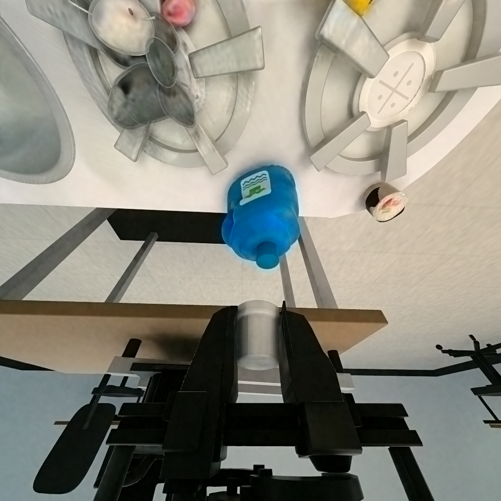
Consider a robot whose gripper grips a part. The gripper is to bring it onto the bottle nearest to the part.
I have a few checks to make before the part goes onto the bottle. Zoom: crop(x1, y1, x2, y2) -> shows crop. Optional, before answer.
crop(170, 210, 350, 390)
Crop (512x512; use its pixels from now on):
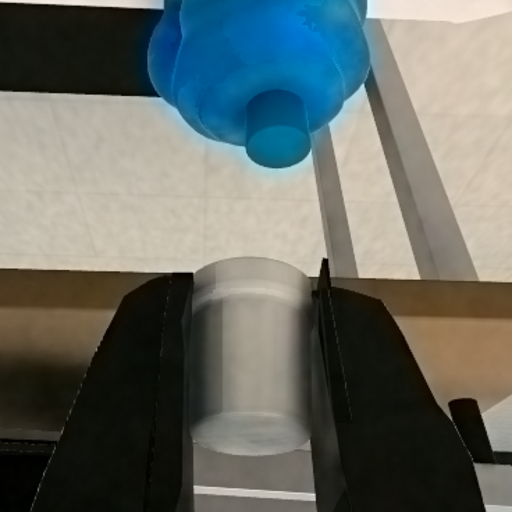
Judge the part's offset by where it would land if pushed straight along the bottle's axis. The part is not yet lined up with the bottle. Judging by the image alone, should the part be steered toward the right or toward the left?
Toward the right
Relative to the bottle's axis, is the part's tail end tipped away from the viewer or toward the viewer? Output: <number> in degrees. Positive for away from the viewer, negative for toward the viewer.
-6
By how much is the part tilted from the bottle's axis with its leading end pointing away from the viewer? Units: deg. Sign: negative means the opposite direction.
+6
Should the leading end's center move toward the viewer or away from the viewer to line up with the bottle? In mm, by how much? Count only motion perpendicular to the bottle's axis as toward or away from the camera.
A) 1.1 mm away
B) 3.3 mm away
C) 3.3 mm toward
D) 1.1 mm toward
C
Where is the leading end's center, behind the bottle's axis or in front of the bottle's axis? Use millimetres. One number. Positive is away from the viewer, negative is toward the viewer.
+3.3
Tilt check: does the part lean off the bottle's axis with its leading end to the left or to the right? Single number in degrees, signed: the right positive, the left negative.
+1
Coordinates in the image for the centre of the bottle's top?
(278, 149)
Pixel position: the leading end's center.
(249, 292)
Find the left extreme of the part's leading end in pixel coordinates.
(184, 294)
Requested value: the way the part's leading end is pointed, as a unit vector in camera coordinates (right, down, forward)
[0.02, -0.64, 0.77]
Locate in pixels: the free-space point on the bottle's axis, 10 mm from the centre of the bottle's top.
(281, 183)
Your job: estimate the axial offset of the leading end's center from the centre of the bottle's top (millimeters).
32.9 mm
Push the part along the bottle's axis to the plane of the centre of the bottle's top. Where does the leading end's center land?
(245, 159)
